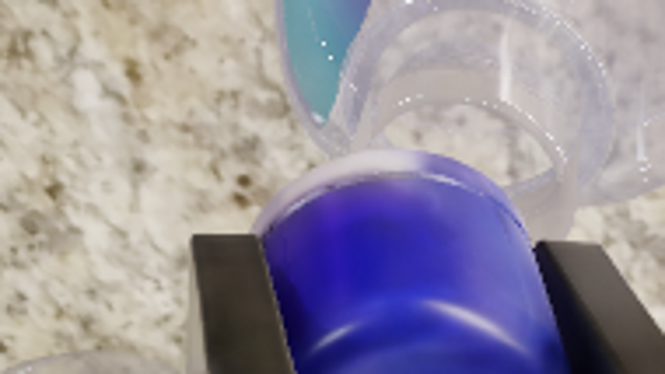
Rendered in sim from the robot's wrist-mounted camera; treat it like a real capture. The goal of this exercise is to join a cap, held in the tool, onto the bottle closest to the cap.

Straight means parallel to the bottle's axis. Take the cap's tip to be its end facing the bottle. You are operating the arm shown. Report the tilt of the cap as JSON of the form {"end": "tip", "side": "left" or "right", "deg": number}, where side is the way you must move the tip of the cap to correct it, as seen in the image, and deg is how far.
{"end": "tip", "side": "right", "deg": 17}

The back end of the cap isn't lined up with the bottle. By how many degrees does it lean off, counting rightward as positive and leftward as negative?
+17°

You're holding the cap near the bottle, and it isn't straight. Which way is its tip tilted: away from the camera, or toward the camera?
toward

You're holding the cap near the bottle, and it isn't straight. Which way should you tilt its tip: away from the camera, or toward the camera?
away

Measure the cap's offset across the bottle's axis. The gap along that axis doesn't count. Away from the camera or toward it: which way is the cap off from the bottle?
away

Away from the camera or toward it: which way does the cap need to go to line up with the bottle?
toward

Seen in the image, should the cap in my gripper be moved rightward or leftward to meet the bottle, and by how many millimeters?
Rightward, 6.1 mm

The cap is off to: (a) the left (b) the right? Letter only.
a

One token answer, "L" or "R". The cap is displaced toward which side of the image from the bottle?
L
